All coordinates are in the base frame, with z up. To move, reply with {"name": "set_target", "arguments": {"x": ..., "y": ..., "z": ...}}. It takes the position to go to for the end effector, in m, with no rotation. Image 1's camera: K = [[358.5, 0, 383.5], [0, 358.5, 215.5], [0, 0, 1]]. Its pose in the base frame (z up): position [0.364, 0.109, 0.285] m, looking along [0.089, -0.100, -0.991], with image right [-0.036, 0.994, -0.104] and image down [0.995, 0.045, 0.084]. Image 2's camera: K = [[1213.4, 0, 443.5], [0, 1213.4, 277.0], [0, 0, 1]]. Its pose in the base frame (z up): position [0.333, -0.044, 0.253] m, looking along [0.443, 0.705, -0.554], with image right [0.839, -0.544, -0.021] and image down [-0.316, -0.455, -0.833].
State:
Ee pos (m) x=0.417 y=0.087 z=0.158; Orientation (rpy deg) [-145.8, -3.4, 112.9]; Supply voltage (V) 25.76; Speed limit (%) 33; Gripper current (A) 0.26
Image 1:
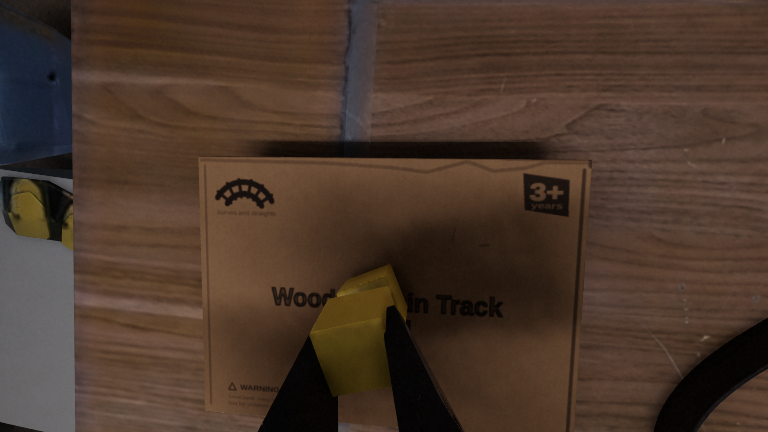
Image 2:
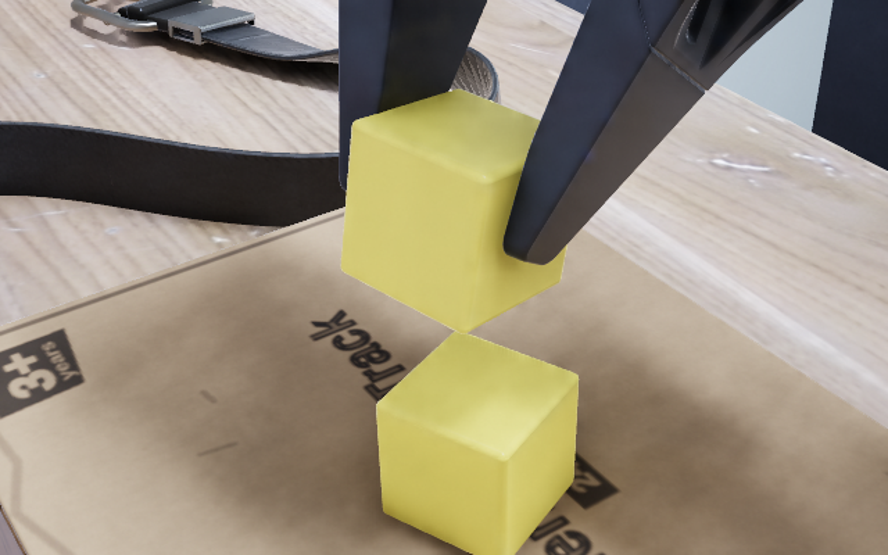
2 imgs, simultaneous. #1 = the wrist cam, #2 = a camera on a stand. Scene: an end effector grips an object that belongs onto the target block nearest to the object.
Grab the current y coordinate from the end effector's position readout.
0.087 m
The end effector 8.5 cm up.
{"name": "set_target", "arguments": {"x": 0.417, "y": 0.087, "z": 0.243}}
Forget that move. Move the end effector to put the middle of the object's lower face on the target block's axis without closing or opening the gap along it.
{"name": "set_target", "arguments": {"x": 0.421, "y": 0.085, "z": 0.158}}
